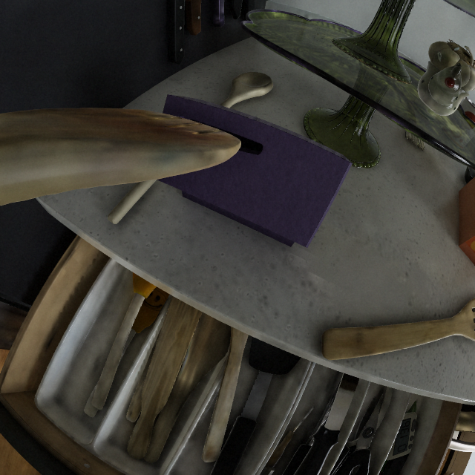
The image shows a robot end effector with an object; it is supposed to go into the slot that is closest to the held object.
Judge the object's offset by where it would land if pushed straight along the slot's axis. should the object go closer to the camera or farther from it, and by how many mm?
closer to the camera, 4.0 mm
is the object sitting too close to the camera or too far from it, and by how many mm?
too far from the camera, 4.0 mm
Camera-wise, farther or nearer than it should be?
Farther
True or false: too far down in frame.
False
